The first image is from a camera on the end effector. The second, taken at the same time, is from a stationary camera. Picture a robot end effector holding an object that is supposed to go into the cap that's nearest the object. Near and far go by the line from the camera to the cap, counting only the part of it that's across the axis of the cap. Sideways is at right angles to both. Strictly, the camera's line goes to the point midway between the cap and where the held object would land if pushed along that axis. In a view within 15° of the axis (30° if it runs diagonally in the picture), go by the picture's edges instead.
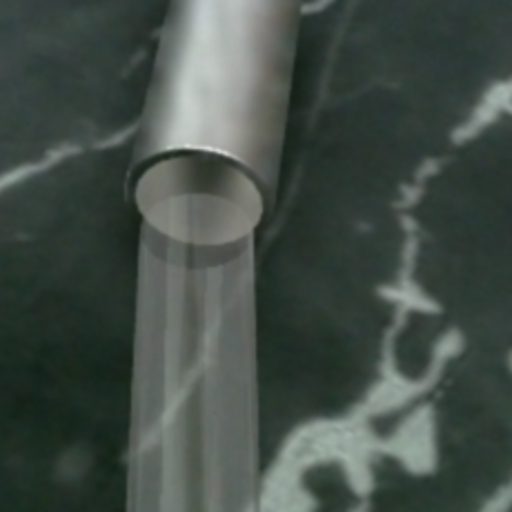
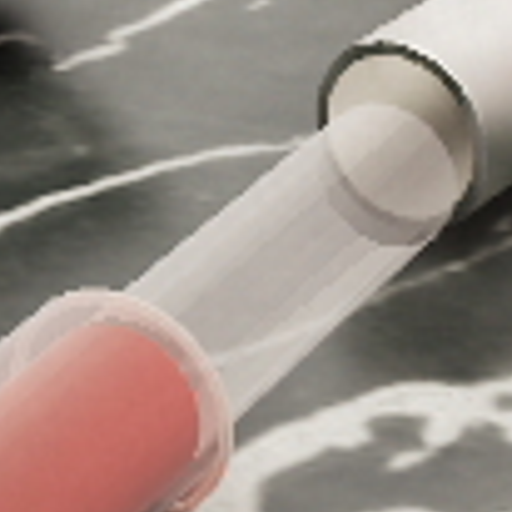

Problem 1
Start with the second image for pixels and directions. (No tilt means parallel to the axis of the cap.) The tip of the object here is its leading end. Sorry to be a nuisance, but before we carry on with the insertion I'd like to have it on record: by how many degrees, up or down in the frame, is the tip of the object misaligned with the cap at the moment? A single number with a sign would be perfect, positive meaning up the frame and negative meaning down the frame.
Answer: +4°
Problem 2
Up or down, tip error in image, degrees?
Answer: Up 4°
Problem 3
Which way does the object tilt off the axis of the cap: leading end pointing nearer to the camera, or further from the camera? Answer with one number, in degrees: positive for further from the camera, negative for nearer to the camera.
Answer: +6
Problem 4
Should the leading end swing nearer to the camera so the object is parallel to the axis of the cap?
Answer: yes
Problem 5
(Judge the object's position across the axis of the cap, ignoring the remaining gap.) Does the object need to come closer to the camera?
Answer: Yes.
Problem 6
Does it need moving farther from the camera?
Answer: No.
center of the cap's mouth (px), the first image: [198, 202]
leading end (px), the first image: [196, 232]
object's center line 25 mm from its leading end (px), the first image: [193, 463]
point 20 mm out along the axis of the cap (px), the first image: [165, 377]
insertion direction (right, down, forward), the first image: [0.13, -0.75, 0.65]
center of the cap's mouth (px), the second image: [399, 137]
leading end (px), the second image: [387, 175]
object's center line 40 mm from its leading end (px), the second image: [95, 429]
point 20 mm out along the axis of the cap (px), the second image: [232, 246]
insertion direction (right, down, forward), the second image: [0.57, -0.41, 0.71]
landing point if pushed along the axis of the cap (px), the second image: [401, 165]
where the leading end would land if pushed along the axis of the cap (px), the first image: [199, 217]
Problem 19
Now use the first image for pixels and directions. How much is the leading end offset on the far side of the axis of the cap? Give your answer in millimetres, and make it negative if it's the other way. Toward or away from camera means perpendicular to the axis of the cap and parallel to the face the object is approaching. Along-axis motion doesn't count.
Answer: +2.1
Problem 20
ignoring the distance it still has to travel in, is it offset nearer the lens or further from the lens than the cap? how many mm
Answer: further from the lens, 2.1 mm
